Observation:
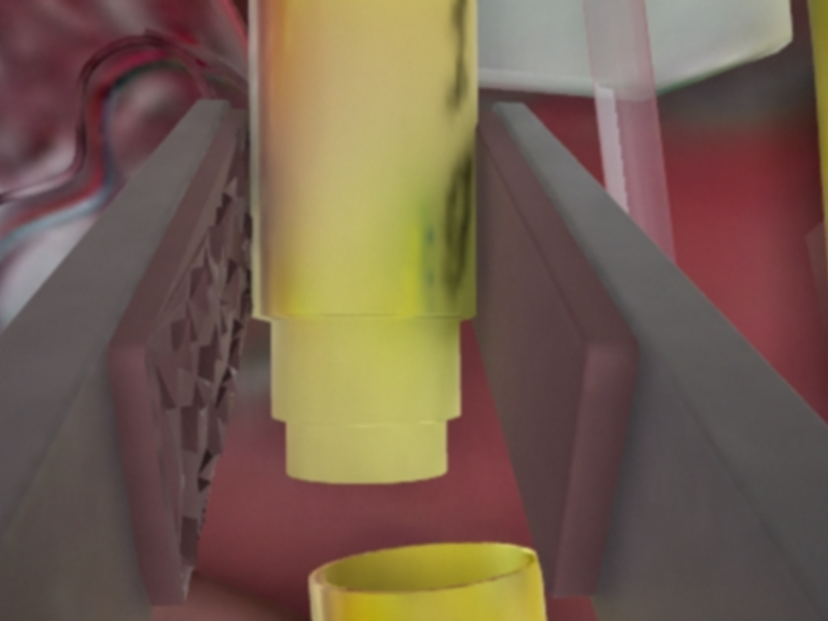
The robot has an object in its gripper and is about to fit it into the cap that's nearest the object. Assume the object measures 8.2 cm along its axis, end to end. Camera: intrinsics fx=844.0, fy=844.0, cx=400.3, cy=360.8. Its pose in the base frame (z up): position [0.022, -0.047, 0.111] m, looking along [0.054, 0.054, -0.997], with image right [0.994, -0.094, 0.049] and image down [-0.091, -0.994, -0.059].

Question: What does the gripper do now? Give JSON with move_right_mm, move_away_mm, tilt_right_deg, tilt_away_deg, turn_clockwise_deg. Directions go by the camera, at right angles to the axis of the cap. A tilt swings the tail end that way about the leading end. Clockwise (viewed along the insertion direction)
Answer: {"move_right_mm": 5.1, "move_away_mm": -2.2, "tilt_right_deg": -5, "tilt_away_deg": 3, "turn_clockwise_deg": 0}
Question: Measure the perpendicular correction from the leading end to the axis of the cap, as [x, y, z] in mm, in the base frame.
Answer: [5.0, -0.1, 2.4]
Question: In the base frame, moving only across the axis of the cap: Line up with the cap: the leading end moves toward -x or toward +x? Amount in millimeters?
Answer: 5.0 mm +x
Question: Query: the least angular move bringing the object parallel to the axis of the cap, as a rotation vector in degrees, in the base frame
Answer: [-3, 0, 5]
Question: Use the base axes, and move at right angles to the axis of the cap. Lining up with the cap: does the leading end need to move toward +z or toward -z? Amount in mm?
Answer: 2.4 mm +z
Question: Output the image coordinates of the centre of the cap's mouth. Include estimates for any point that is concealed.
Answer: (424, 565)
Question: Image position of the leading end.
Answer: (367, 470)
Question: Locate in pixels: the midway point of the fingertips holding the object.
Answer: (362, 193)
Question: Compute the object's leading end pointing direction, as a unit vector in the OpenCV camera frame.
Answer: [0.01, 1.00, 0.02]
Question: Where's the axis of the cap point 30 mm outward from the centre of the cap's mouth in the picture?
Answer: (397, 281)
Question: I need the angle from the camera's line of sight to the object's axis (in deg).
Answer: 82
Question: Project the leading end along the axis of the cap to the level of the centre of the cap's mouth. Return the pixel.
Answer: (375, 566)
